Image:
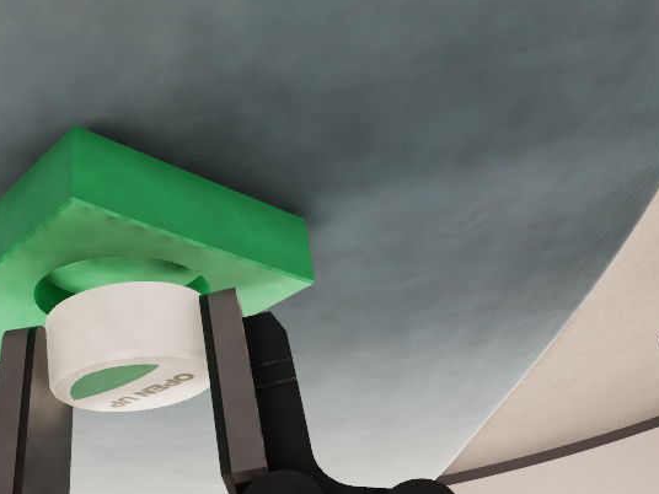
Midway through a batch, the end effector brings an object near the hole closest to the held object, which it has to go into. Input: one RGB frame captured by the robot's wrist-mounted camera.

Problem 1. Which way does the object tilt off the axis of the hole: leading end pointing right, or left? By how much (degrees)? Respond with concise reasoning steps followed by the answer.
Leading end at (128, 319)
10 mm back along its center line: (133, 367)
If it were straight, that would be at (128, 368)
The difference has a component of 4.3 px right
At about 5.43 px/mm, that's 4.3 / 5.43 = 0.8 mm
Its back end leans asin(0.8 / 10) = 5° that way, so its leading end points left
=> 5 degrees left
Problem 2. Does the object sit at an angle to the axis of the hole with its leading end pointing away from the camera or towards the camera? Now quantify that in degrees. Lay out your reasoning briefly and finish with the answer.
If it were straight, the object would be seen about 66° from end-on
It's seen about 65° from end-on
Its back end leans 66 - 65 = 1° towards the camera, so its leading end points away from the camera
=> 1 degree away
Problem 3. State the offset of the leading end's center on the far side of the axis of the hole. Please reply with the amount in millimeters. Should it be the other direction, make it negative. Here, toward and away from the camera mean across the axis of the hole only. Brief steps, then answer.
Leading end at (128, 319), hole at (122, 298)
Gap along the axis ≈ 8.9 mm
Pushed straight in, it lands at (128, 278)
Its miss has a component of 19.7 px towards the camera
Scale that way ≈ 2.16 px/mm
Offset = 19.7 / 2.16 = 9.1 mm
=> -9.1
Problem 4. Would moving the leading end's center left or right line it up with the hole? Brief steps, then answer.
Leading end at (128, 319), hole at (122, 298)
Gap along the axis ≈ 8.9 mm
Pushed straight in, it lands at (128, 278)
Its miss has a component of 5.9 px right
Scale that way ≈ 4.94 px/mm
Offset = 5.9 / 4.94 = 1.2 mm
=> Left
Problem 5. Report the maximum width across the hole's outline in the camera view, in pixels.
177
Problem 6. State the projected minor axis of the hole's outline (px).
76
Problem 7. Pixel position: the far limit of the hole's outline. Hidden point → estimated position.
(122, 332)
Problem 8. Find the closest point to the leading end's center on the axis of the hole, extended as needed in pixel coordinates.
(122, 337)
